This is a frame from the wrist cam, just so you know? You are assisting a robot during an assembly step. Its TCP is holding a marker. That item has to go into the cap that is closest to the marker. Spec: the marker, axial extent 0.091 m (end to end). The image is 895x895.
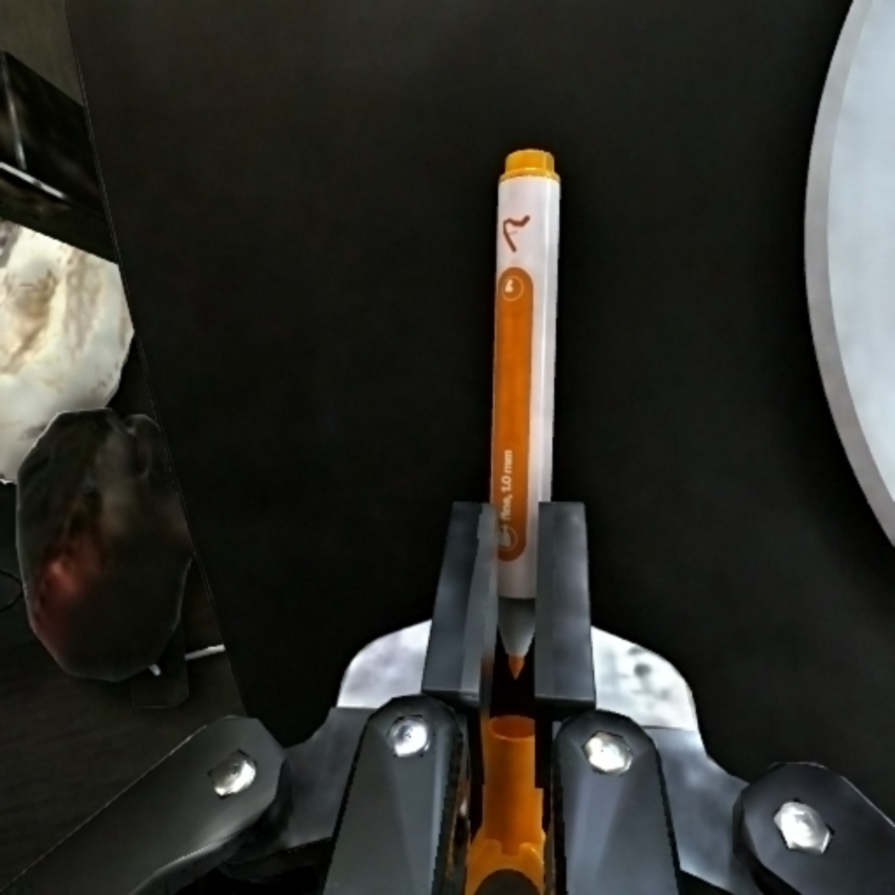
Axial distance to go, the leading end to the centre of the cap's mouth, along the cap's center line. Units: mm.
7.3 mm

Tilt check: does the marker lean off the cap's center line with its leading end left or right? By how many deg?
0°

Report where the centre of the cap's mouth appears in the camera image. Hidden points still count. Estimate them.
(514, 727)

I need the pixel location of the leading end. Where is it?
(515, 680)

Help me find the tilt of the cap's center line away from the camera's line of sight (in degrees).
66°

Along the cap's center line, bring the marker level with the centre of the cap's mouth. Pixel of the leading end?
(514, 721)

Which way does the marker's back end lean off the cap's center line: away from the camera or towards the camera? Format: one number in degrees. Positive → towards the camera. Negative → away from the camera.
1

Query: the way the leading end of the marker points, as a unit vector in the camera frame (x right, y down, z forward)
[-0.02, 1.00, 0.04]

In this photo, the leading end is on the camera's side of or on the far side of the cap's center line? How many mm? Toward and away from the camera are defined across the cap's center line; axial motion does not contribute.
far side, 2.3 mm

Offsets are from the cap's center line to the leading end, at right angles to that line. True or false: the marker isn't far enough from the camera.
False
